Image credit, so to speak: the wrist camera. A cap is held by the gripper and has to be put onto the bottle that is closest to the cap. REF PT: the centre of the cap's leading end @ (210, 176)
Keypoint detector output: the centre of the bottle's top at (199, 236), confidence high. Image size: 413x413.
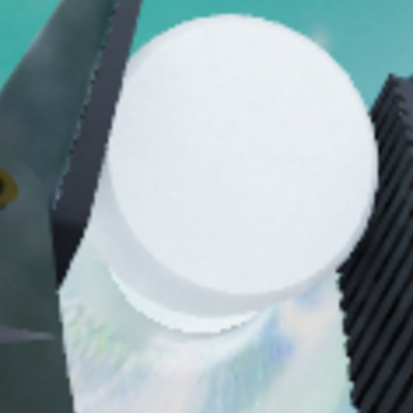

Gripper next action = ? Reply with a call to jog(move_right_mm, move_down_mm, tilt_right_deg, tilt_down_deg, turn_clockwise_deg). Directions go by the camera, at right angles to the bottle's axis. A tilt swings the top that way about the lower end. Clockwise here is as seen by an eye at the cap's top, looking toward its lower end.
jog(2.8, -1.3, -6, -7, 0)

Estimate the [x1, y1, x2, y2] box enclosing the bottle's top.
[104, 145, 292, 333]

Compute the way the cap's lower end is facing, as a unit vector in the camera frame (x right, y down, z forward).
[-0.26, 0.29, 0.92]

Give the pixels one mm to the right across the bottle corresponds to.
6.3

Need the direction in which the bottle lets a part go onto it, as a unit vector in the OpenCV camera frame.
[-0.16, 0.42, 0.89]

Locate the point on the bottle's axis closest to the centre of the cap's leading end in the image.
(232, 167)

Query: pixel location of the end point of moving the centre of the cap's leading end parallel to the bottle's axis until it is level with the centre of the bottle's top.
(181, 244)

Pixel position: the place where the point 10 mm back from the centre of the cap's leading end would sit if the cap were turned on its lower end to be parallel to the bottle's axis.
(221, 152)
